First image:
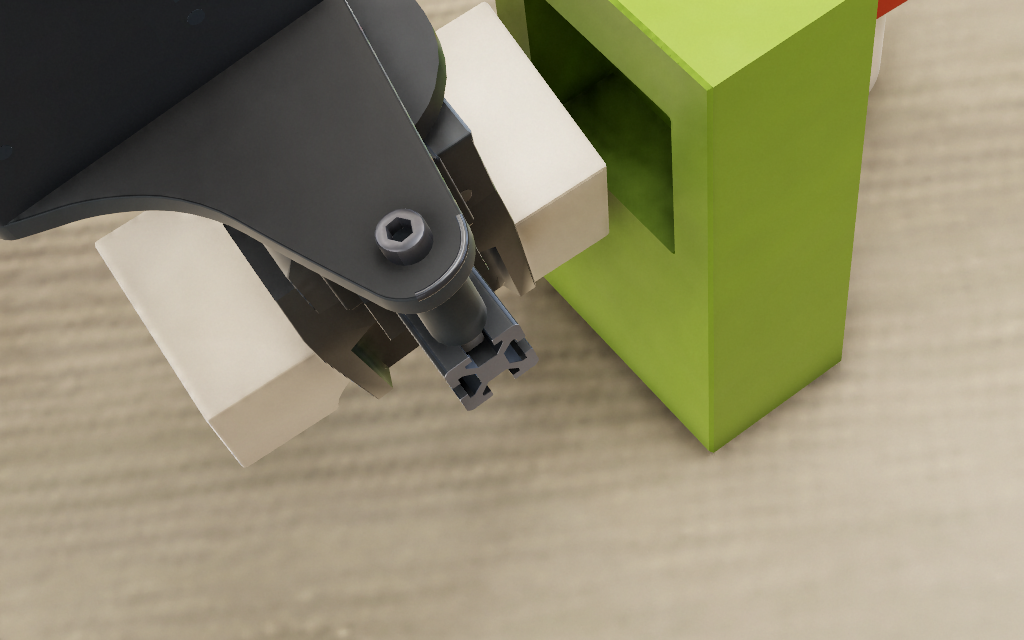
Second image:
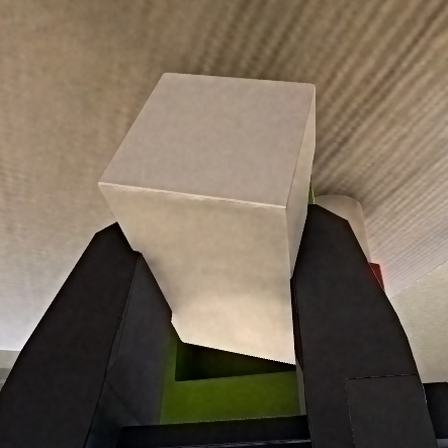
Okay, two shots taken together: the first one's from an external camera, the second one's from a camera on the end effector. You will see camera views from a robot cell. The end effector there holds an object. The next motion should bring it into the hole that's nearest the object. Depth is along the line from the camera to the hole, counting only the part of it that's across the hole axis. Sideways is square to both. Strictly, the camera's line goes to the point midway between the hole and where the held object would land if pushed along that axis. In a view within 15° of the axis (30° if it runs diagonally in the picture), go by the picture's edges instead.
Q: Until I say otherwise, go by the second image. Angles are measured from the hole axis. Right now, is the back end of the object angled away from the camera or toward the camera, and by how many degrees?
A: Away from the camera, 3 degrees

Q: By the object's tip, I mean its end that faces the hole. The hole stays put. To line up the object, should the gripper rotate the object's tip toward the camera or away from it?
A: Rotate the tip 3° away from the camera.

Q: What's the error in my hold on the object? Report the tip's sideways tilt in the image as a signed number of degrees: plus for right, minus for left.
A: -7°

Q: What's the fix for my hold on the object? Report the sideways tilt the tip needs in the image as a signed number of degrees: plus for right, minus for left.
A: 7°

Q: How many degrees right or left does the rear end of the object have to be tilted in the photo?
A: 7° left.

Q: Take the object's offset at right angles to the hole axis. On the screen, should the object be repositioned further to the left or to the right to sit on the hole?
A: It should be repositioned further to the left.

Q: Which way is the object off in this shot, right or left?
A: It's off to the right.

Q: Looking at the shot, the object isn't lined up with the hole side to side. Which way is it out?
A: Right

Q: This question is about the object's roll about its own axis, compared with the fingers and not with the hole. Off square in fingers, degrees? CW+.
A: +15°

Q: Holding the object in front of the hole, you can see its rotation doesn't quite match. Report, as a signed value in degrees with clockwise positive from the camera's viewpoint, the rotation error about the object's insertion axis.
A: +15 degrees
